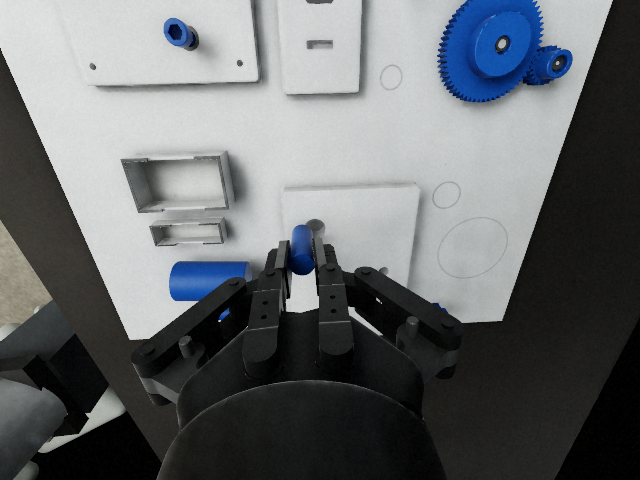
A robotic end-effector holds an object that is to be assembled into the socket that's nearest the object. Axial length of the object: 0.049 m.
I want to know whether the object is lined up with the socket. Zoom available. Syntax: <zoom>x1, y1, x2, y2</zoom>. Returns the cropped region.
<zoom>270, 200, 370, 300</zoom>
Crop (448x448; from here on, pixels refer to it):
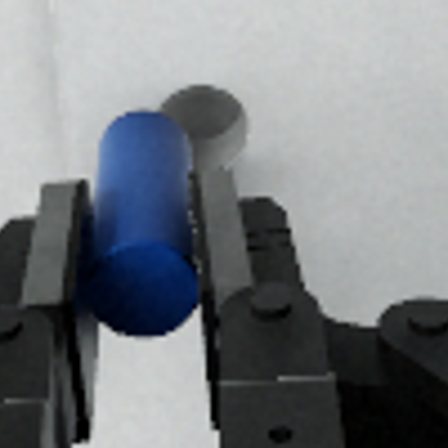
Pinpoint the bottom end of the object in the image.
[144, 151]
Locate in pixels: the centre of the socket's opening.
[201, 129]
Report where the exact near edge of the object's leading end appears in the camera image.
[143, 108]
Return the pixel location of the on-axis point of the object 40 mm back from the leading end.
[143, 261]
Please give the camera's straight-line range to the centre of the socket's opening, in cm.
22.8 cm
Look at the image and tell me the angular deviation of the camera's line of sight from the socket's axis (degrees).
25°
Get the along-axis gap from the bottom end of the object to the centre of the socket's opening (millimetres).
2.9 mm
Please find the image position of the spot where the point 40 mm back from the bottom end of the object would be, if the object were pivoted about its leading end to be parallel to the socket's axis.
[141, 268]
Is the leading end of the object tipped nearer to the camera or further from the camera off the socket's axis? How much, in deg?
further, 2°
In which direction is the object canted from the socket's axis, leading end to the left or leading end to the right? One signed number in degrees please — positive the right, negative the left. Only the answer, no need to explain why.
-1
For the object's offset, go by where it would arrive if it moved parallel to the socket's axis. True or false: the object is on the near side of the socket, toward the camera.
False
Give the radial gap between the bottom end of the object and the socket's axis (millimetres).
10.5 mm
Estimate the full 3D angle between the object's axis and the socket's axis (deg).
2°
